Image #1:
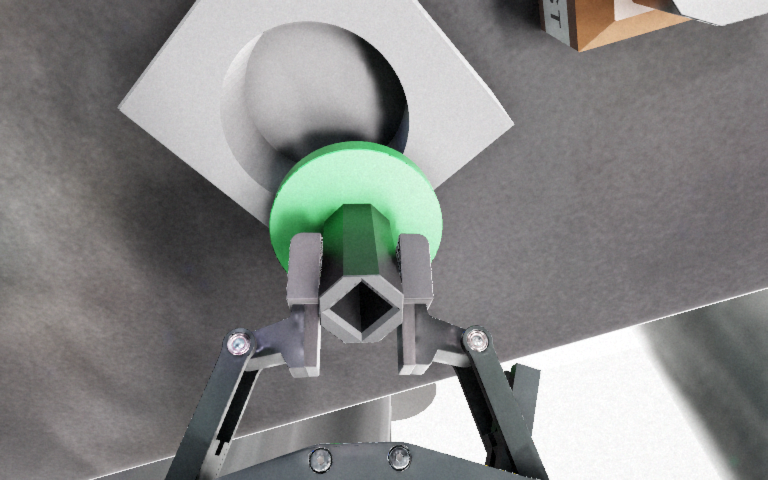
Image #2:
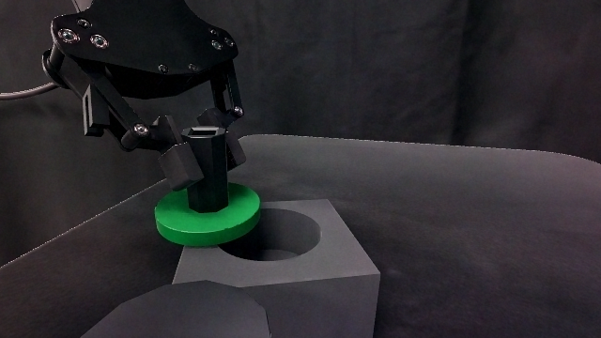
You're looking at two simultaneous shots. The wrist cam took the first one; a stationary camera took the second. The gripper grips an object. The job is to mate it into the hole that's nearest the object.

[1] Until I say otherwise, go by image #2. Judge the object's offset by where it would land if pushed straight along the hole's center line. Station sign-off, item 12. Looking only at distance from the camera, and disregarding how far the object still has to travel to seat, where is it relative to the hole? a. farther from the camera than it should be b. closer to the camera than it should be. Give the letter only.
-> a
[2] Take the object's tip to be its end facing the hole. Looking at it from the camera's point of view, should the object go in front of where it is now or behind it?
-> front
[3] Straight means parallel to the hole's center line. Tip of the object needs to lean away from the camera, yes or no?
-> No
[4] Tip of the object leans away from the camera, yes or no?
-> Yes
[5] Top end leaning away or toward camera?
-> toward
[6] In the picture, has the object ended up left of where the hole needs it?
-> Yes
